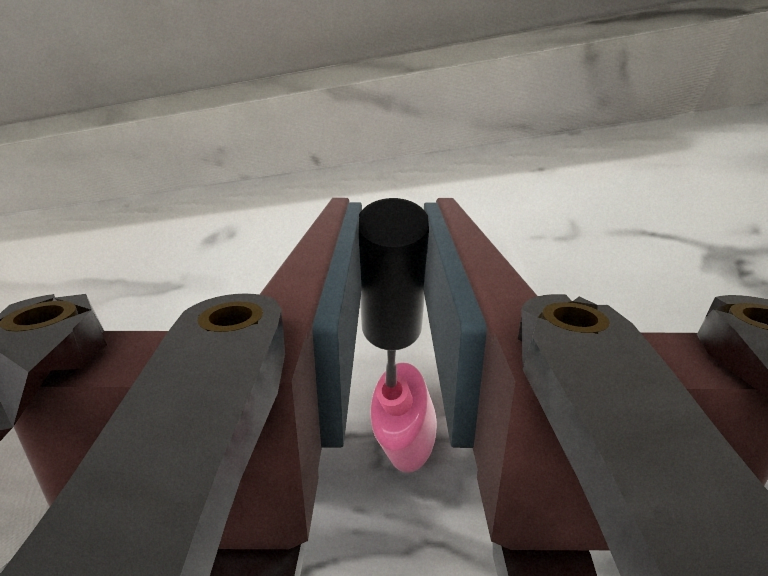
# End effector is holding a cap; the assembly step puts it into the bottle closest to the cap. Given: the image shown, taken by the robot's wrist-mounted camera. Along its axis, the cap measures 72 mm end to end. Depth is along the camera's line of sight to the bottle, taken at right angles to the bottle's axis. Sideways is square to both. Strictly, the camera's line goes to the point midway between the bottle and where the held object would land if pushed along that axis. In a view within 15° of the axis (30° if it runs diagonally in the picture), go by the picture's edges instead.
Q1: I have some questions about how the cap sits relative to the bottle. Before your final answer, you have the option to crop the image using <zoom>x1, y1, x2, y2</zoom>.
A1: <zoom>330, 320, 430, 420</zoom>
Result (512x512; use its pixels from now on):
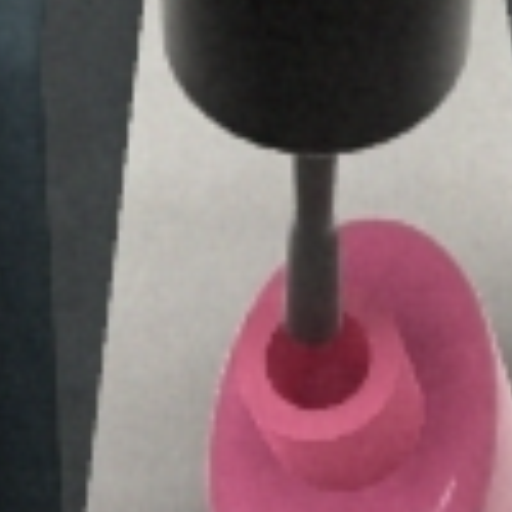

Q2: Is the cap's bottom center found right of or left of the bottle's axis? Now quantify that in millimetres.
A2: 0.8 mm right

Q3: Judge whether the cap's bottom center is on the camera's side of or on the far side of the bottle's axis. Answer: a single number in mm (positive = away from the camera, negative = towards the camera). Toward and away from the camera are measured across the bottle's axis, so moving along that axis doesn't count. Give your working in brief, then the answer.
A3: Bottom at (312, 319), bottle at (317, 357)
Gap along the axis ≈ 3.0 mm
Pushed straight in, it lands at (320, 335)
Its miss has a component of 18.5 px away from the camera
Scale that way ≈ 14.26 px/mm
Offset = 18.5 / 14.26 = 1.3 mm
Answer: 1.3

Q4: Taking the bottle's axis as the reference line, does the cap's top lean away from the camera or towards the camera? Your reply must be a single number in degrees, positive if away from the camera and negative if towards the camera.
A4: 2
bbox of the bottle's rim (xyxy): [264, 306, 371, 410]
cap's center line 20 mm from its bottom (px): (315, 157)
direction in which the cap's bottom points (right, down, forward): [0.01, 0.63, 0.77]
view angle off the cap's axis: 28 deg
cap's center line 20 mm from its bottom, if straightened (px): (254, 193)
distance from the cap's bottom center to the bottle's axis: 1.5 mm
